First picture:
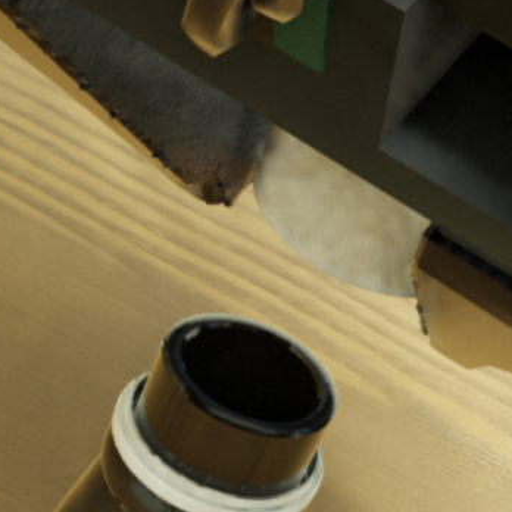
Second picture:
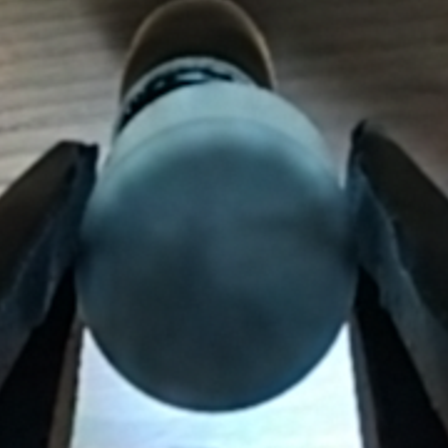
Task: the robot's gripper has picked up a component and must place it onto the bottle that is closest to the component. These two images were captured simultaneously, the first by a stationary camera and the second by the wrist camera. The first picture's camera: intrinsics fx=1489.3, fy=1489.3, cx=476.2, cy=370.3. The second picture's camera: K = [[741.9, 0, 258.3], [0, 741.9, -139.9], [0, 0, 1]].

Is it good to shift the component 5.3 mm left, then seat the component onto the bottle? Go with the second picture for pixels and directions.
Not yet. Swing the component's tail end 7° up in the image, pivoting on its leading end. Then make that move, and push it straight on.
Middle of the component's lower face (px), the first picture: (371, 213)
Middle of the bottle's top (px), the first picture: (252, 370)
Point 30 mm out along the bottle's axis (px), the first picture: (337, 186)
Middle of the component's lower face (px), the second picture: (219, 207)
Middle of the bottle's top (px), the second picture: (189, 158)
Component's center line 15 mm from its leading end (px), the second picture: (217, 264)
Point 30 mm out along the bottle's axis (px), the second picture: (174, 205)
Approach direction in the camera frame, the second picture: [-0.03, 0.20, 0.98]
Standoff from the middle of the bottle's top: 29.6 mm
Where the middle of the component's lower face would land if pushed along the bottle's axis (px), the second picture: (223, 160)
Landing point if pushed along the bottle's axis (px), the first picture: (285, 393)
